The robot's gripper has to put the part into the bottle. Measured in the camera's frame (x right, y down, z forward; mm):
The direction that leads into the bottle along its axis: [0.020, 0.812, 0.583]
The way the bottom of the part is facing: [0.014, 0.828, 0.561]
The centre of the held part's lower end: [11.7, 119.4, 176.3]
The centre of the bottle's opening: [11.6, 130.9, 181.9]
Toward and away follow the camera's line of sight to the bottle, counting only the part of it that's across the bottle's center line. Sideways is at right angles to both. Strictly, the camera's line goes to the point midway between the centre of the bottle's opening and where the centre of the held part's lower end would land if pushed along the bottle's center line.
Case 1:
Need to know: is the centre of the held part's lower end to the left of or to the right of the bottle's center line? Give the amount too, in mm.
0.2 mm right

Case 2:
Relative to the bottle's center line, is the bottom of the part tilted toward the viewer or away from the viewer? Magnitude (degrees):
2 degrees toward

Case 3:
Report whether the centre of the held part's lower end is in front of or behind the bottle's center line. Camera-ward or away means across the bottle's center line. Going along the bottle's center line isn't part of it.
behind
